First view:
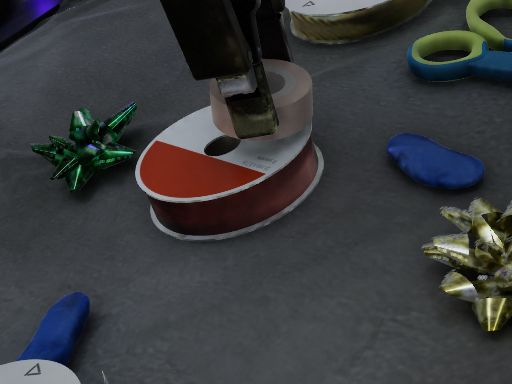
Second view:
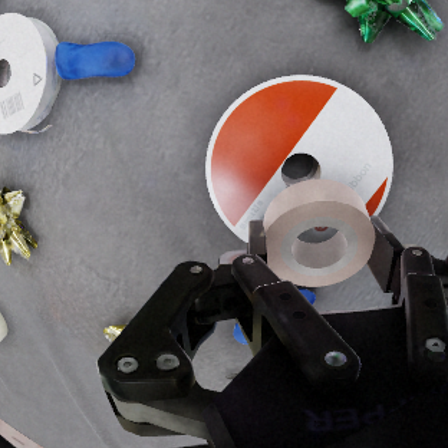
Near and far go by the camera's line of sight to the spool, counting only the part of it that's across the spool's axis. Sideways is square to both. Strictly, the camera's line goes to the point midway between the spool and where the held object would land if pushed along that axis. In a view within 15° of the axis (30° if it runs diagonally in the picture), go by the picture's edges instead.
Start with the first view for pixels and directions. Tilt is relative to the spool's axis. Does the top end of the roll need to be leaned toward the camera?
No

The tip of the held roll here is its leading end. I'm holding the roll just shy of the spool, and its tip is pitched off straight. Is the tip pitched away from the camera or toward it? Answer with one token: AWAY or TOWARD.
AWAY

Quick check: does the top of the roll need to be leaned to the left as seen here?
Yes.

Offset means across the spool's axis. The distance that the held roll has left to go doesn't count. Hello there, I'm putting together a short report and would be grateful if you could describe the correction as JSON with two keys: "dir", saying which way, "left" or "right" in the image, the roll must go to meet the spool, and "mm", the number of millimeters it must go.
{"dir": "left", "mm": 25.5}
